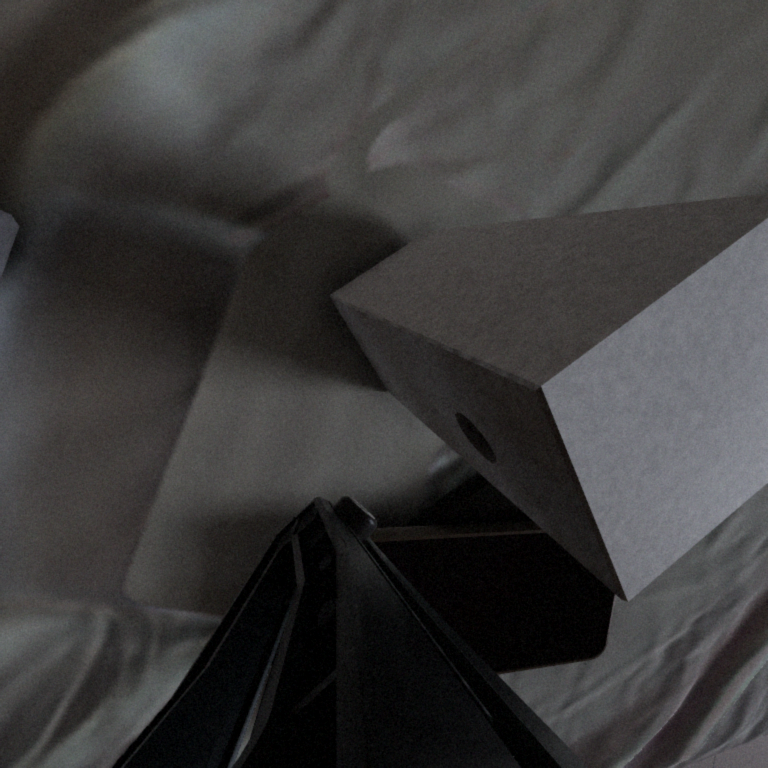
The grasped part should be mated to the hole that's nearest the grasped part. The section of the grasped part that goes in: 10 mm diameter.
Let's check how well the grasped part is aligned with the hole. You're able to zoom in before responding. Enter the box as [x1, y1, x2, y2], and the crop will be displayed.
[260, 350, 530, 620]
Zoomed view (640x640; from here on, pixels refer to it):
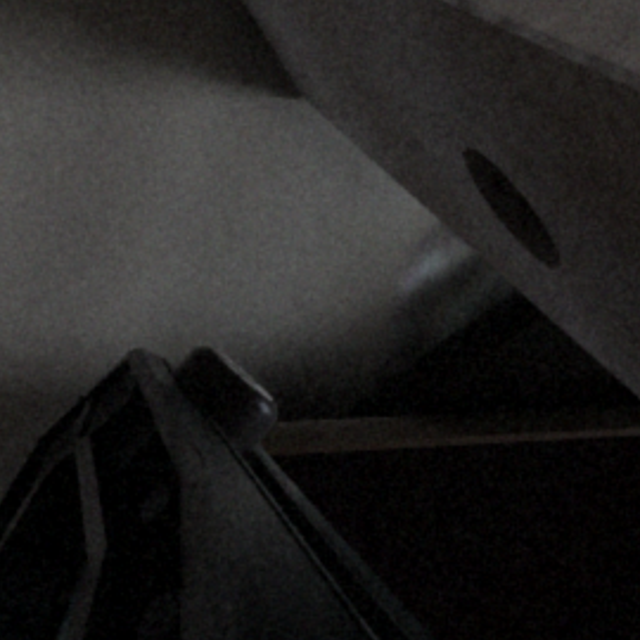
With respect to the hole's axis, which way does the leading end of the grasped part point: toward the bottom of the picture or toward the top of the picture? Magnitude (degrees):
Up, 15°
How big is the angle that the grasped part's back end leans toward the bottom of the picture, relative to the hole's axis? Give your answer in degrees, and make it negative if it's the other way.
15
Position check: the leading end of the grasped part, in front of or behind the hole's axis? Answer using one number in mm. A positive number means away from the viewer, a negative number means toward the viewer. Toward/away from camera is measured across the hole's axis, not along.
-2
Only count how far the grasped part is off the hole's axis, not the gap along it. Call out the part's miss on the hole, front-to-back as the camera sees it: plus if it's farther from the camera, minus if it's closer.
-2 mm
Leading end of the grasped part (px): [242, 374]
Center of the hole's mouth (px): [510, 208]
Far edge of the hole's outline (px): [497, 216]
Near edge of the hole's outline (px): [525, 198]
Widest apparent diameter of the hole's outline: 153 px
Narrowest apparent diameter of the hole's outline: 33 px
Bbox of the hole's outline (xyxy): [463, 147, 560, 269]
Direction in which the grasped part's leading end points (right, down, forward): [0.64, -0.74, 0.18]
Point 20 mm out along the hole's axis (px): [341, 333]
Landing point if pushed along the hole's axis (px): [498, 185]
